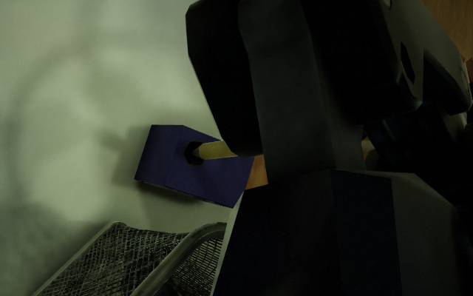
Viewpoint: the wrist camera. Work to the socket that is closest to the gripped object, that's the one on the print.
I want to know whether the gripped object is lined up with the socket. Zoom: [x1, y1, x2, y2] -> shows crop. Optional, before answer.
[140, 100, 240, 200]
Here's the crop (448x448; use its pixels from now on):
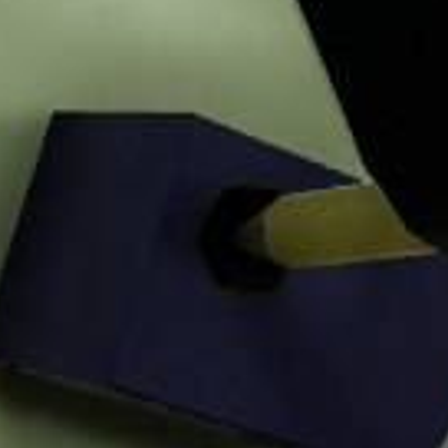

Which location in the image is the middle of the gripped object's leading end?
[230, 240]

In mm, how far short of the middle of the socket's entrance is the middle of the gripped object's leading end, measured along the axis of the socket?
0.9 mm

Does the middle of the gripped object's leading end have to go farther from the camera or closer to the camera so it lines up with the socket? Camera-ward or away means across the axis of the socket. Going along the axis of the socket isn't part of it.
farther

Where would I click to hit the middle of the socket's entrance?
[250, 240]

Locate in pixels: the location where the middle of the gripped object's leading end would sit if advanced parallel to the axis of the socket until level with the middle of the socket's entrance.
[226, 239]

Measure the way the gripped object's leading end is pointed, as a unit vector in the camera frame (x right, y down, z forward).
[-0.65, 0.08, 0.75]

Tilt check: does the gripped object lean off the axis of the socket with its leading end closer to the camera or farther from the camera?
closer

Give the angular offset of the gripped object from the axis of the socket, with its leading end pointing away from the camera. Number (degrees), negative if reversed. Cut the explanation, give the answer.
-7

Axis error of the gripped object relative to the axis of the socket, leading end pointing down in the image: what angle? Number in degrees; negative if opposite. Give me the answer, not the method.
8

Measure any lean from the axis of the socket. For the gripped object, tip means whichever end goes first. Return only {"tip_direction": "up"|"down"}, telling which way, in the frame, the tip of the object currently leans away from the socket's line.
{"tip_direction": "down"}

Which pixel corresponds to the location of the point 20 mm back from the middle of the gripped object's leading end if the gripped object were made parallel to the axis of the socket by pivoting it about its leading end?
[322, 249]
